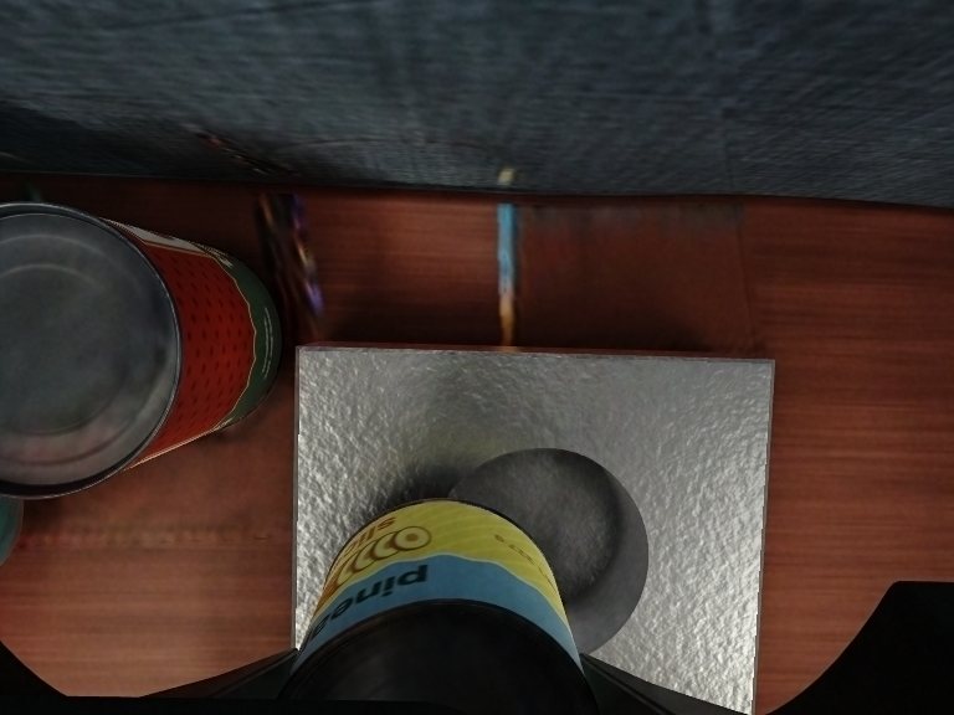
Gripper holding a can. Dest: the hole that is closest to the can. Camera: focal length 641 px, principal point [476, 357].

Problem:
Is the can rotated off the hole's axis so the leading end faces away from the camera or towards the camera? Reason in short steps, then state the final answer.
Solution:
Leading end at [441, 612]
30 mm back along its center line: [437, 683]
If it were straight, that would be at [440, 674]
The difference has a component of 8.8 px away from the camera
At about 4.33 px/mm, that's 8.8 / 4.33 = 2.0 mm
Its back end leans asin(2.0 / 30) = 4° that way, so its leading end points towards the camera
Answer: towards
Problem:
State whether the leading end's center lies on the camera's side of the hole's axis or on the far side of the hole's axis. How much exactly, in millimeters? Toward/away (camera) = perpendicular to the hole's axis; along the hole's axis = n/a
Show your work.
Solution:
Leading end at [441, 612], hole at [538, 558]
Gap along the axis ≈ 13.6 mm
Pushed straight in, it lands at [441, 591]
Its miss has a component of 14.4 px away from the camera
Scale that way ≈ 3.34 px/mm
Offset = 14.4 / 3.34 = 4.3 mm
Answer: 4.3 mm to the far side
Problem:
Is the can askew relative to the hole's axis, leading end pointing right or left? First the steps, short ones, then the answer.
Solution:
Leading end at [441, 612]
30 mm back along its center line: [437, 683]
If it were straight, that would be at [440, 674]
The difference has a component of 4.8 px left
At about 4.51 px/mm, that's 4.8 / 4.51 = 1.1 mm
Its back end leans asin(1.1 / 30) = 2° that way, so its leading end points right
Answer: right
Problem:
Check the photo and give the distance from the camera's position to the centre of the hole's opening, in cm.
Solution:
19.7 cm
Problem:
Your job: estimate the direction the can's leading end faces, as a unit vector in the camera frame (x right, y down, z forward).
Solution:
[-0.02, -0.13, 0.99]
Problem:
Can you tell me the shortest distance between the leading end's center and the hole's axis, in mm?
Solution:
29.5
